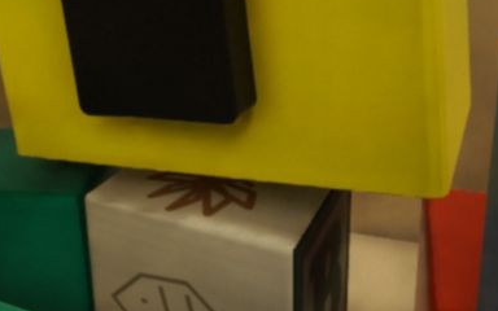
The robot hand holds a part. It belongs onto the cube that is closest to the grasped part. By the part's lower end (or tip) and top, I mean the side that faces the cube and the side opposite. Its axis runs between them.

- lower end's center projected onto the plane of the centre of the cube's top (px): (226, 172)
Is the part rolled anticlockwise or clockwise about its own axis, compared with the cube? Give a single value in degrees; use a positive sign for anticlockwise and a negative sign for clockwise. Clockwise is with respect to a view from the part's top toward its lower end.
-1
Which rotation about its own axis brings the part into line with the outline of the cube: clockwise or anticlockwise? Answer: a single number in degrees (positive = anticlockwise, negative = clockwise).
1
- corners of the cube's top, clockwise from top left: (79, 195), (180, 124), (356, 152), (295, 252)
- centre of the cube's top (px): (223, 173)
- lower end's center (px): (225, 131)
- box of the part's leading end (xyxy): [14, 97, 472, 203]
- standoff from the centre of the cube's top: 7 mm
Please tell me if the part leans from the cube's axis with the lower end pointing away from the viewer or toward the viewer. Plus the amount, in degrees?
1° toward
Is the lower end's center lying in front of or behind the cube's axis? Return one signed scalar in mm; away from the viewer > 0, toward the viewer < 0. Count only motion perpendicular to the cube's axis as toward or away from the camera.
0
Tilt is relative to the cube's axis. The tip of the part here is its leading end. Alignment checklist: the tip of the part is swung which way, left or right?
right
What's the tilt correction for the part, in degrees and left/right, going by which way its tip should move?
7° left
